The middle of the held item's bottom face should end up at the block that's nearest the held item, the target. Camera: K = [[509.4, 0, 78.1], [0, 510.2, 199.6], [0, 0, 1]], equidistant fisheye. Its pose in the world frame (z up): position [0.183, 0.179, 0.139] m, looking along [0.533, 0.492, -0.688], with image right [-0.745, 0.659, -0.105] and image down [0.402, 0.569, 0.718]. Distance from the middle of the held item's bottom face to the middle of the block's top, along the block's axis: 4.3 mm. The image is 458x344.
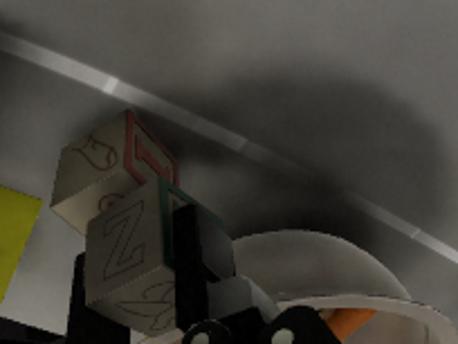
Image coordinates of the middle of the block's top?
(115, 215)
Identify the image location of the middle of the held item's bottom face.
(155, 221)
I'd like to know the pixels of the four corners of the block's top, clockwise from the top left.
(48, 208), (124, 166), (181, 222), (107, 256)
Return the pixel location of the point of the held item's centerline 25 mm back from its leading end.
(157, 292)
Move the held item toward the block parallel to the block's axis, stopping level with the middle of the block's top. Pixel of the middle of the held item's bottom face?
(155, 210)
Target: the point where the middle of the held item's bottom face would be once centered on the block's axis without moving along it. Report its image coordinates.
(114, 226)
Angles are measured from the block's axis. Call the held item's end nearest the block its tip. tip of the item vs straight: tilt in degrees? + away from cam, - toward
-4°
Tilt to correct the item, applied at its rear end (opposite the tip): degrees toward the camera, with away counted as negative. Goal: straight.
4°
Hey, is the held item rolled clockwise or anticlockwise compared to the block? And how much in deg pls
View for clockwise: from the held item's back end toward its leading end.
anticlockwise, 8°
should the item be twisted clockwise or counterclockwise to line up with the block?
clockwise
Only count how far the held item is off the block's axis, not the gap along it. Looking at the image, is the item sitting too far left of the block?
No
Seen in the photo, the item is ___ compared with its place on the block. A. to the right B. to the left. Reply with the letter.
A
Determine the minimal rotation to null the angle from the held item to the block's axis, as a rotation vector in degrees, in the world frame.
[5, -1, 0]
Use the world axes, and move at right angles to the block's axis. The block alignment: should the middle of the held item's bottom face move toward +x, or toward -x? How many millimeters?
+x, 11.8 mm
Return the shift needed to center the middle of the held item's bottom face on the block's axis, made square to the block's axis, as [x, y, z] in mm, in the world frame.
[11.8, -5.3, 0.0]
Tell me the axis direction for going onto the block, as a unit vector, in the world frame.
[0.00, 0.00, -1.00]
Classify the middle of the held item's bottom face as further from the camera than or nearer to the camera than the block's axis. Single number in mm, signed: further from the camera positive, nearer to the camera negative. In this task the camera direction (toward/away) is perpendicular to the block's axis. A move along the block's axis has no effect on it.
-3.1
